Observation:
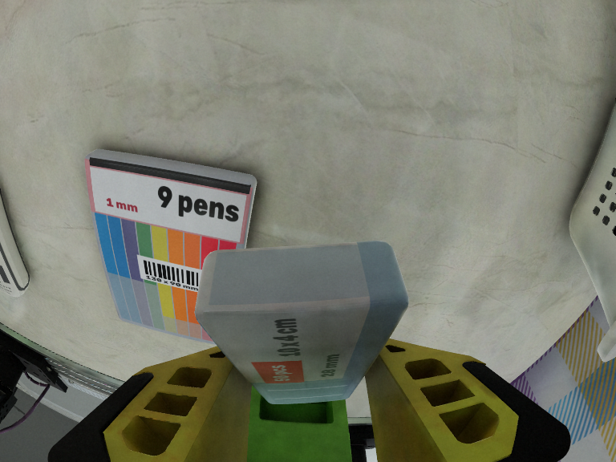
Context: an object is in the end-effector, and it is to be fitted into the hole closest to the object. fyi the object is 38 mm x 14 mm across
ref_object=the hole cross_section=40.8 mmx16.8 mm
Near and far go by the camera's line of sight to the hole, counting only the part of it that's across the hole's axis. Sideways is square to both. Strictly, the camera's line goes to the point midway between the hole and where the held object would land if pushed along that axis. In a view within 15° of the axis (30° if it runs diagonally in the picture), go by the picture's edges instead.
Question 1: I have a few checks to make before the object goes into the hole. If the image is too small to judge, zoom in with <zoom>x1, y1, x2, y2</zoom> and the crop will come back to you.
<zoom>230, 112, 580, 462</zoom>
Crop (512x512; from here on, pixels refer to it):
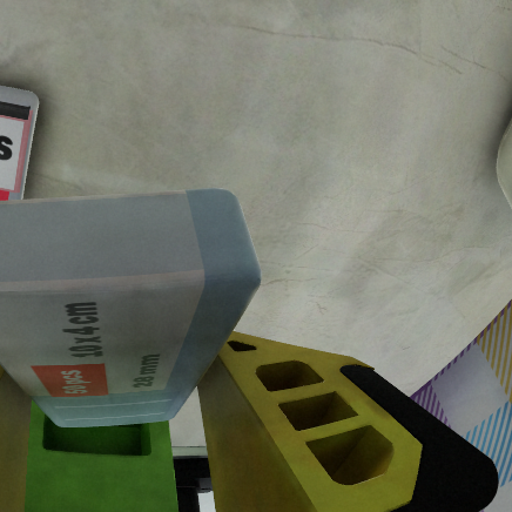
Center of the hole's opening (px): [98, 434]
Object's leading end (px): [114, 406]
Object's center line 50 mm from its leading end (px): [110, 363]
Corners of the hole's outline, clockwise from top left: [44, 409], [148, 417], [151, 455], [42, 449]
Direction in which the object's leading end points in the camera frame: [0.02, 0.69, 0.73]
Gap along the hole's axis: 24.8 mm
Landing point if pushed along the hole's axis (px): [98, 431]
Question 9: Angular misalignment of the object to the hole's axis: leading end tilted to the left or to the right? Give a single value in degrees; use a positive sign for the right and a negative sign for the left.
6
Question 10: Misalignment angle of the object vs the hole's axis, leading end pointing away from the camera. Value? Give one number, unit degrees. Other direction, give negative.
19
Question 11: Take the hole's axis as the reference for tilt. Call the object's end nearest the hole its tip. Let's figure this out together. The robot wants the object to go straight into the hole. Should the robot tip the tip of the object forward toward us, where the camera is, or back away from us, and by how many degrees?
Forward toward us, 19 degrees.
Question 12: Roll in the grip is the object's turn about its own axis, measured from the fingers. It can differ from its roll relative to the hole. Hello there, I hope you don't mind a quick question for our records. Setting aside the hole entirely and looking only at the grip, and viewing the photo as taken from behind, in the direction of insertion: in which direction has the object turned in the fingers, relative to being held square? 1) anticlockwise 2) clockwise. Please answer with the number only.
1
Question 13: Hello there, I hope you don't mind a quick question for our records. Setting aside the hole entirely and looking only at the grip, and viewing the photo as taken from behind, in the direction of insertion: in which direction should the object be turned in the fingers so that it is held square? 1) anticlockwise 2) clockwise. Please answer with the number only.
2
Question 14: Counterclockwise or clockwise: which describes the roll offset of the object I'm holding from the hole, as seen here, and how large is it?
Counterclockwise, 4°.
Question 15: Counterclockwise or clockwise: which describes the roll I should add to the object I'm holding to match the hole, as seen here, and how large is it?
Clockwise, 4°.
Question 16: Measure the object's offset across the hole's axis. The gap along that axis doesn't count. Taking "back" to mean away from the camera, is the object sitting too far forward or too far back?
too far back
